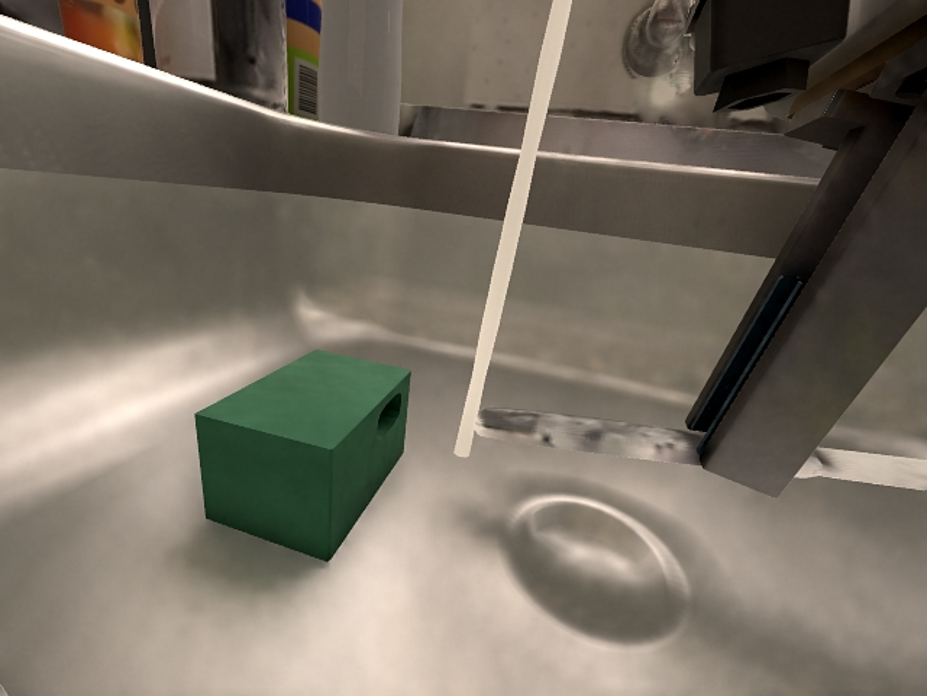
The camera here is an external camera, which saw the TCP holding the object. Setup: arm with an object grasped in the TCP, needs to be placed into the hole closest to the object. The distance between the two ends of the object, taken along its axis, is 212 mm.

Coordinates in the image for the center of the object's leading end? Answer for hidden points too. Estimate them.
(477, 419)
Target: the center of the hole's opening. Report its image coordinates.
(389, 415)
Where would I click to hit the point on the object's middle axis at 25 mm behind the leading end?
(547, 428)
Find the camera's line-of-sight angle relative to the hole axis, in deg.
72
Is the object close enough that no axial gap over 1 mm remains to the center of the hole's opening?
No
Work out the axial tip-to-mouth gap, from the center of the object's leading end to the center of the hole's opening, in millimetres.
29
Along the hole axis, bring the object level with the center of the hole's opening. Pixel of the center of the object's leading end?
(401, 402)
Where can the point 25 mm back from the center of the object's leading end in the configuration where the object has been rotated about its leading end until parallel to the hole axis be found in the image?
(546, 435)
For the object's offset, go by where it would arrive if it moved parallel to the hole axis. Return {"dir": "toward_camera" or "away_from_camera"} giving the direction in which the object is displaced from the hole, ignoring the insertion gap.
{"dir": "away_from_camera"}
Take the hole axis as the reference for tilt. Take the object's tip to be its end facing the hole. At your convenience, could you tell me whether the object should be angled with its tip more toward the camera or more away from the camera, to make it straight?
Toward
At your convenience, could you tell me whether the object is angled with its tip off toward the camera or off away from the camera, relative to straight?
Away
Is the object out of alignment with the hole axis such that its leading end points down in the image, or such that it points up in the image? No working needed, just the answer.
Down
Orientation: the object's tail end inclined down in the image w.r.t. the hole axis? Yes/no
No
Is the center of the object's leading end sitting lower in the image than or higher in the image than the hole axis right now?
Higher
